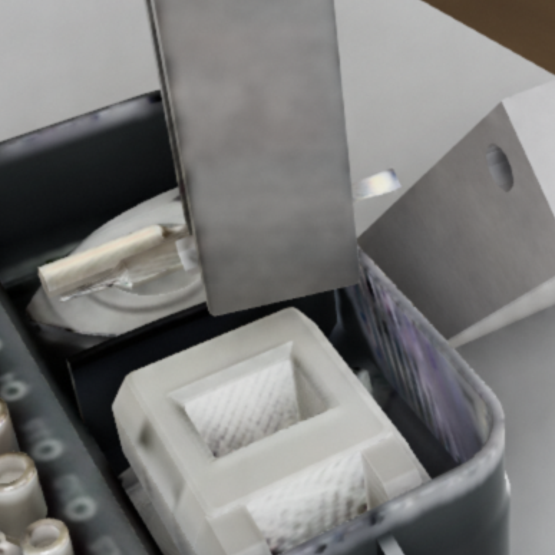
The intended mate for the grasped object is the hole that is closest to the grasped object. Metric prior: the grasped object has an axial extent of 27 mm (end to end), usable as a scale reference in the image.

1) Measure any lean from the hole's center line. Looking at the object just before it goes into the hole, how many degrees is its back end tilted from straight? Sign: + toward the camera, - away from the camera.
-19°

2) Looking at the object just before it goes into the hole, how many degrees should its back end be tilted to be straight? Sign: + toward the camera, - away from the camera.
+19°

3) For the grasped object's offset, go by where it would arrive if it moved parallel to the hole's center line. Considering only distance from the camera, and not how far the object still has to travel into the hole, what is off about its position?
It is too far from the camera

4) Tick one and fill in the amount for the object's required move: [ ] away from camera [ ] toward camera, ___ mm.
Toward camera, 0.8 mm

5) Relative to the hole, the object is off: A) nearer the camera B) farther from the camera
B

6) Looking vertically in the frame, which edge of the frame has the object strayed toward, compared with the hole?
The top edge

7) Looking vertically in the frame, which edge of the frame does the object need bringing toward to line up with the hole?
The bottom edge
